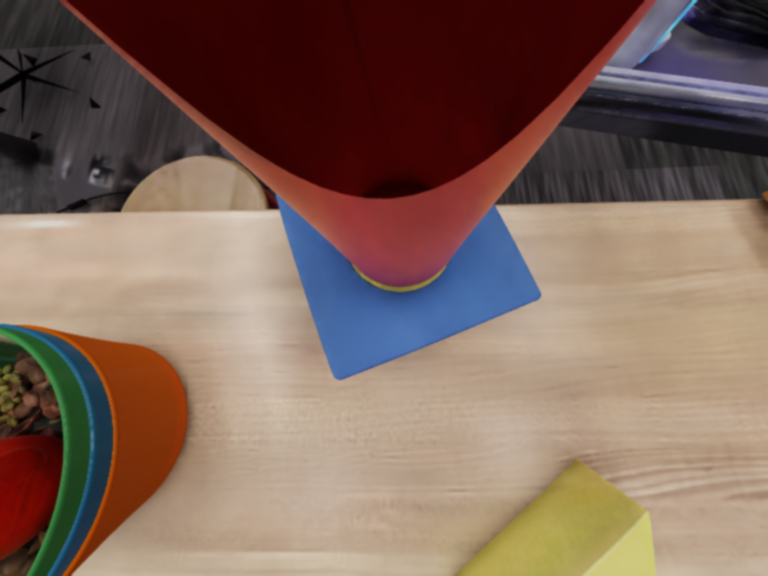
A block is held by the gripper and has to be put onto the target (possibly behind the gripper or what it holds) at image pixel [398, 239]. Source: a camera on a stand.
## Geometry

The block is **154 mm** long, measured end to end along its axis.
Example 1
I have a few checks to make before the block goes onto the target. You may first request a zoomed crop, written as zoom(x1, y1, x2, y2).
zoom(150, 0, 570, 420)
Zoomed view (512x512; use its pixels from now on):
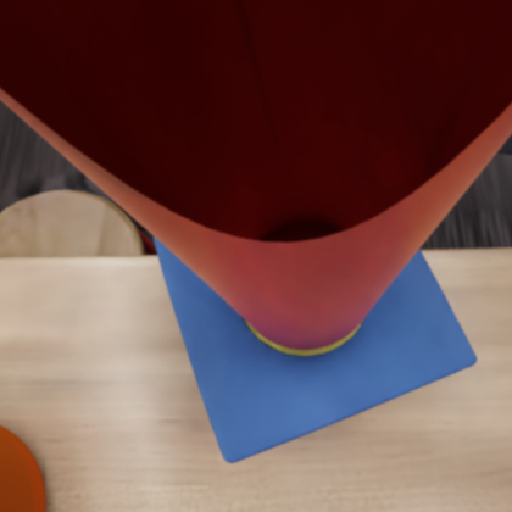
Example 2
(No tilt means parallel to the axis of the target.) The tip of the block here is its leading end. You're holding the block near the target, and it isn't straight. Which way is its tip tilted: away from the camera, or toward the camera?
away
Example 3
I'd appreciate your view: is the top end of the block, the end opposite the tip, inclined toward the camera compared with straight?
Yes
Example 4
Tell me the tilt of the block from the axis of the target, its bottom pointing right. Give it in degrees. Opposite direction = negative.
+4.4
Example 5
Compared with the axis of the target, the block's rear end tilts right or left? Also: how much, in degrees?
4.4 degrees left
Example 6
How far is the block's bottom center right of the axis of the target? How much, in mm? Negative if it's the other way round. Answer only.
+0.2
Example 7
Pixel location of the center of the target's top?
(302, 292)
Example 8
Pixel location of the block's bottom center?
(304, 283)
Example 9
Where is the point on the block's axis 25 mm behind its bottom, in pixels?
(299, 231)
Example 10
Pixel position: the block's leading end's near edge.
(297, 350)
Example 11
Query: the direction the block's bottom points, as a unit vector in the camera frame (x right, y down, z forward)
[0.10, 0.15, 0.98]
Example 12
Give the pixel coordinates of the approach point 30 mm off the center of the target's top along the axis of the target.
(308, 227)
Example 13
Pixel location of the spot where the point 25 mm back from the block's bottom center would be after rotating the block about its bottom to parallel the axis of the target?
(310, 225)
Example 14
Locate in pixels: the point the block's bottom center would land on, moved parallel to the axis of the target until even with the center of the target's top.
(303, 291)
